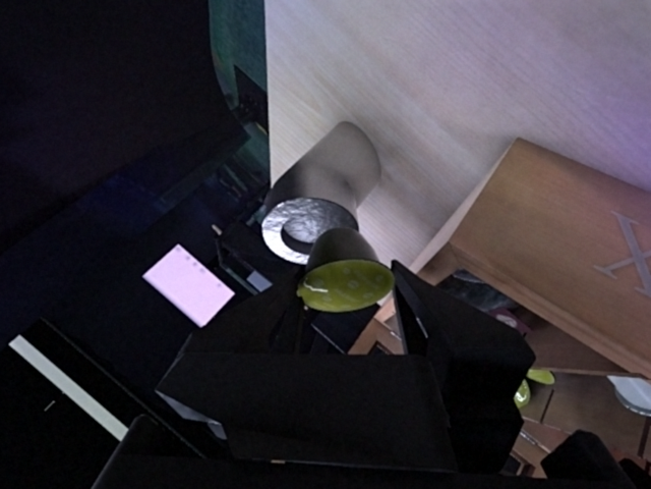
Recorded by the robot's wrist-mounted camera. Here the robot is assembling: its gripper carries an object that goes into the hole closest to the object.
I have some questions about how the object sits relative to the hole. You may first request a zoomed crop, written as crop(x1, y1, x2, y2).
crop(240, 130, 440, 330)
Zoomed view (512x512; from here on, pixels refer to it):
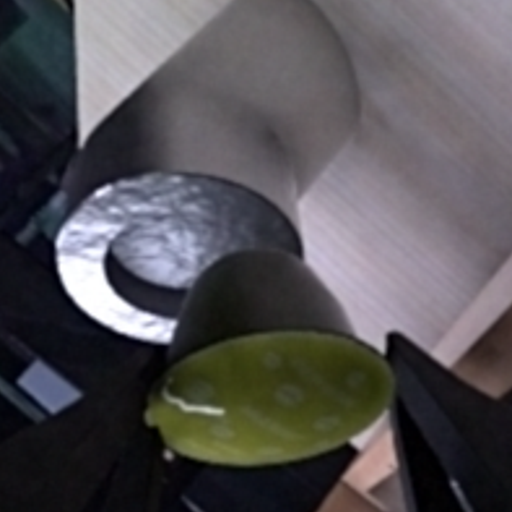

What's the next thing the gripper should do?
Swing the object's back end 4° left, pivoting on its leading end. Move the object 19 mm left and 14 mm away from the camera. Then slide it straight in.

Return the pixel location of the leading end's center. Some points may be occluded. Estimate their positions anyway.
[252, 285]

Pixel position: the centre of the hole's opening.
[181, 272]

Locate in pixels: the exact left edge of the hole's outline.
[102, 272]

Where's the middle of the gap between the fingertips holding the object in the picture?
[273, 358]

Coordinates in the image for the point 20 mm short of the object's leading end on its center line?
[262, 350]

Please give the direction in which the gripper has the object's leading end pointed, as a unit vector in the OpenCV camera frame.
[-0.08, -0.76, 0.65]

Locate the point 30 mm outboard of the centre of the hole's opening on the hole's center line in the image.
[178, 359]

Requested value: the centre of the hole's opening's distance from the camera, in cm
17.7 cm

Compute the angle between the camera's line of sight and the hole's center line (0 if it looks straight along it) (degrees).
48

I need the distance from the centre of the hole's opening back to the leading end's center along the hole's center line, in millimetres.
18

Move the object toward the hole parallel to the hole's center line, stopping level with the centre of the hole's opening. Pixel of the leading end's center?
[249, 235]

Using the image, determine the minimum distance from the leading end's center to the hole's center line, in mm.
24
